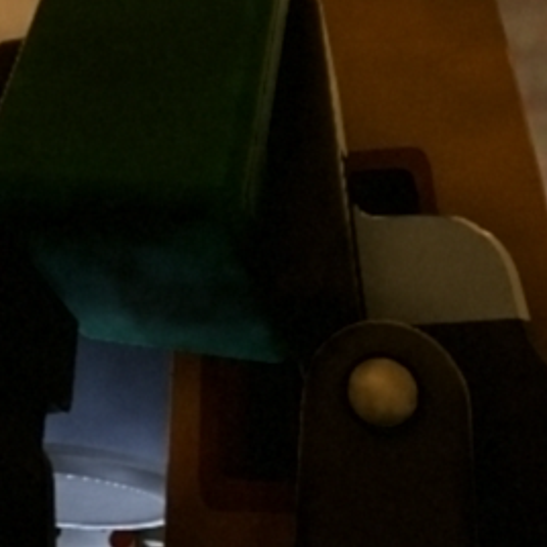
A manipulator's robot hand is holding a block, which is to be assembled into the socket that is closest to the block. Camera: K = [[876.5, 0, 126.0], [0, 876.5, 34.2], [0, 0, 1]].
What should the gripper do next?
Twist the block 9° counterclockwise, as seen from its tail end. Shift the block 9 mm right and 13 mm towards the camera. Then push it straight in.
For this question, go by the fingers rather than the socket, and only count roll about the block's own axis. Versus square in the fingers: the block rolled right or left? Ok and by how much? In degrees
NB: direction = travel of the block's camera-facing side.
Left, 11°
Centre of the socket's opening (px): (323, 310)
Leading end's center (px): (209, 204)
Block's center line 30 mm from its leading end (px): (152, 63)
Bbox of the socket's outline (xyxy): [216, 166, 460, 483]
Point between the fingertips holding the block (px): (168, 63)
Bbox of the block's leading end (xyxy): [79, 80, 324, 370]
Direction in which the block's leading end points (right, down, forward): [0.27, 0.63, 0.73]
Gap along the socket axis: 13 mm
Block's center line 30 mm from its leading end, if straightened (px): (148, 65)
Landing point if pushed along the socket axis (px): (229, 249)
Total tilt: 1°
